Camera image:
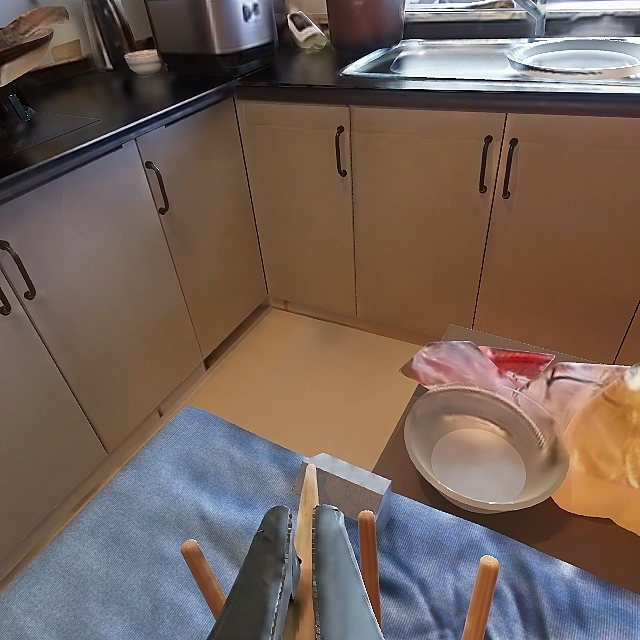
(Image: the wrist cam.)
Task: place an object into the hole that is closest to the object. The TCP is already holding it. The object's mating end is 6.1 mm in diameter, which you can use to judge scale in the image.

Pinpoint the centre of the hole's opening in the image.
(320, 480)
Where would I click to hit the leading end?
(311, 468)
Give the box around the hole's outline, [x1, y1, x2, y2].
[315, 474, 326, 486]
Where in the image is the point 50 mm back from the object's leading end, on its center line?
(310, 480)
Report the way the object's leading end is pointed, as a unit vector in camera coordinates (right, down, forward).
[-0.01, 0.18, 0.98]
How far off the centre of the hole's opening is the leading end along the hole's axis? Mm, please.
9.2 mm
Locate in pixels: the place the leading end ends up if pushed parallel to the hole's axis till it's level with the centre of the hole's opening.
(314, 466)
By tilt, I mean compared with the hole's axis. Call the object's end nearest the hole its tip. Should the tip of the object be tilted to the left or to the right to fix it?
The tip should be tilted to the right.
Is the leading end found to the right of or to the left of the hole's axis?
Left
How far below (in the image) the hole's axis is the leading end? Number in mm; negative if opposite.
-8.3
